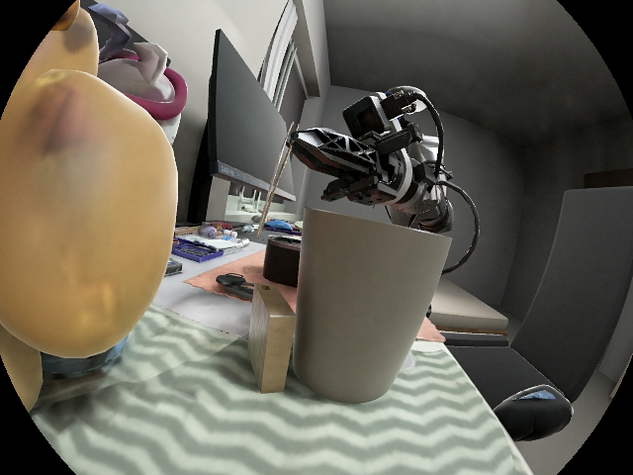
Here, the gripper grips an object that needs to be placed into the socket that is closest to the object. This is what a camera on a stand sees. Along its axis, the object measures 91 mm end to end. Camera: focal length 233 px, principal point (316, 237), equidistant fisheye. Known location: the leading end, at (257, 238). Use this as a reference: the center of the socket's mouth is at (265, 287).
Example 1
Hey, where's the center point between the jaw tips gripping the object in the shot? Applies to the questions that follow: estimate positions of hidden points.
(288, 137)
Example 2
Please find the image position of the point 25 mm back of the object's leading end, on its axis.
(268, 201)
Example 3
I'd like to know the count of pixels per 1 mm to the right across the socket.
1.6
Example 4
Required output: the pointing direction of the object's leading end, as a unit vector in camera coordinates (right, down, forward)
[-0.22, 0.95, -0.23]
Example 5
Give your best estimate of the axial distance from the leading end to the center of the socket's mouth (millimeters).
28.6
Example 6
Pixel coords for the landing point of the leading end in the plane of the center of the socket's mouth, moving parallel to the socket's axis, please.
(251, 282)
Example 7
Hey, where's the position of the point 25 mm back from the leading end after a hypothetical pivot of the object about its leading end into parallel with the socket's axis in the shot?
(264, 197)
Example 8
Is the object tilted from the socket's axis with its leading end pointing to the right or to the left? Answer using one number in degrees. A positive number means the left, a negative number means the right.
6
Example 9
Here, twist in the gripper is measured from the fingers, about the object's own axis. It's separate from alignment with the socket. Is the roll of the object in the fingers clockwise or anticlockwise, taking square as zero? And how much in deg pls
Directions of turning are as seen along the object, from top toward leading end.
Unclear from this view: somewhere between 43° clockwise and 3° anticlockwise. I'd look again from closer, or from another side.
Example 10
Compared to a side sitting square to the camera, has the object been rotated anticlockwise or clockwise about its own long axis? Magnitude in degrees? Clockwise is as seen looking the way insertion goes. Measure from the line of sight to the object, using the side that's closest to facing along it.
Hard to tell from this view: somewhere between 0° and 47° anticlockwise. I'd look again from closer, or from another side.
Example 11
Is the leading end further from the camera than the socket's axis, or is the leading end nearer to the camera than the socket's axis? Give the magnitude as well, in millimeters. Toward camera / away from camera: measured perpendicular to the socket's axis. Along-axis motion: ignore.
5.3 mm further
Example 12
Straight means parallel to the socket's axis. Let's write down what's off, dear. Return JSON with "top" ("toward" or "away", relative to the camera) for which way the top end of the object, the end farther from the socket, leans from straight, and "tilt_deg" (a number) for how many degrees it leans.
{"top": "away", "tilt_deg": 19}
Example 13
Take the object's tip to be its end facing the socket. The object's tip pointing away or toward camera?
toward
